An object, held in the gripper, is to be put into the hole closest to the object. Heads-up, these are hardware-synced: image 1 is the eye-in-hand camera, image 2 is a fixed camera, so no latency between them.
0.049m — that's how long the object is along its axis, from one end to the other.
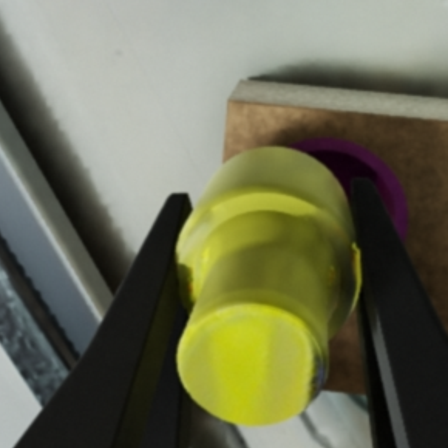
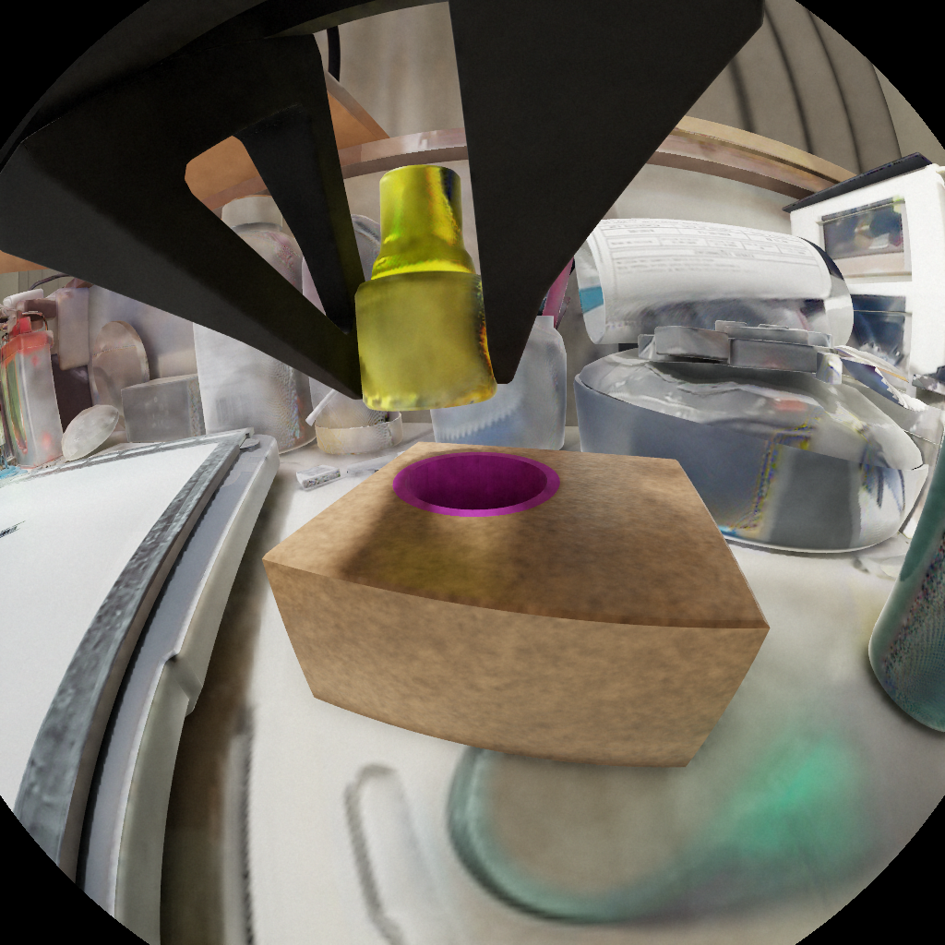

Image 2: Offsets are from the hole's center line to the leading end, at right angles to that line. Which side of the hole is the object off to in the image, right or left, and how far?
Left, 8.7 mm
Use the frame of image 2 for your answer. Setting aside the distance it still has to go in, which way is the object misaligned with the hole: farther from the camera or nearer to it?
Farther
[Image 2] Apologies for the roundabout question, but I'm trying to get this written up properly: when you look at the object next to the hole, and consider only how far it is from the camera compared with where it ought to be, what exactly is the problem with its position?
It's too far from the camera
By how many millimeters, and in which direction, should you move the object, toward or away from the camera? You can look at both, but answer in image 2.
7.2 mm toward the camera
